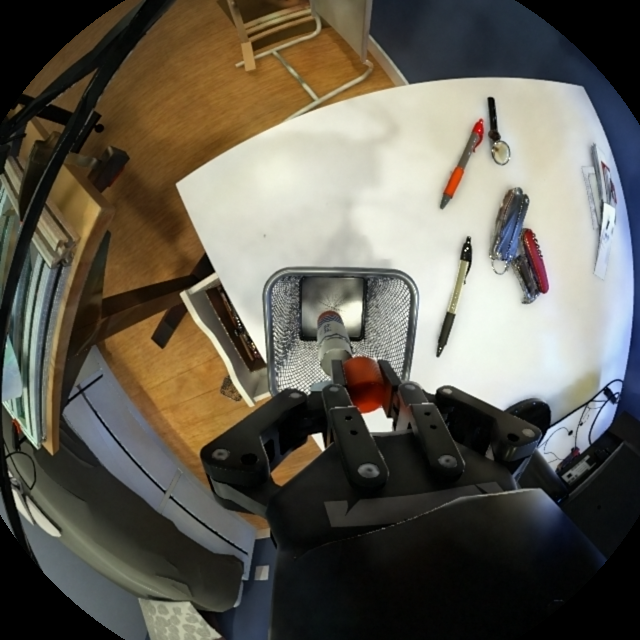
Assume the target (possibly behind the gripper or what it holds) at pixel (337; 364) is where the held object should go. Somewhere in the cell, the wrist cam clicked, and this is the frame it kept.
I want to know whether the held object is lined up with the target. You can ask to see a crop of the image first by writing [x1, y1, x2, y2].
[290, 300, 430, 440]
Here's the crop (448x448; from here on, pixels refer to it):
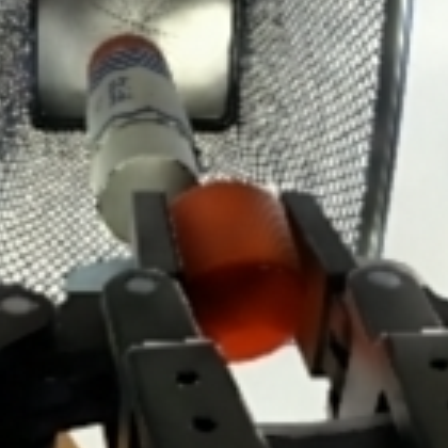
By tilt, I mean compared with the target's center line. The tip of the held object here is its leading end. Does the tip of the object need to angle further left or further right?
Further left
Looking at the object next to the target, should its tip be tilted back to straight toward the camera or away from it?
Its tip should be tilted back away from the camera.
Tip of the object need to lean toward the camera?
No
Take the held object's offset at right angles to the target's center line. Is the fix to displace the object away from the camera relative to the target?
No
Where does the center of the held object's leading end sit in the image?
(222, 234)
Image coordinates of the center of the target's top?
(151, 205)
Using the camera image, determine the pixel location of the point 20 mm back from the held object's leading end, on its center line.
(236, 300)
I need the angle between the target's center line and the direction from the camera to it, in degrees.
26°
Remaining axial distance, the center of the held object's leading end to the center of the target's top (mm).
13.0 mm
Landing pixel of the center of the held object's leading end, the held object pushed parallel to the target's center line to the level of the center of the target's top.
(213, 206)
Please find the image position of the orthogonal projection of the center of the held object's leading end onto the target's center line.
(155, 233)
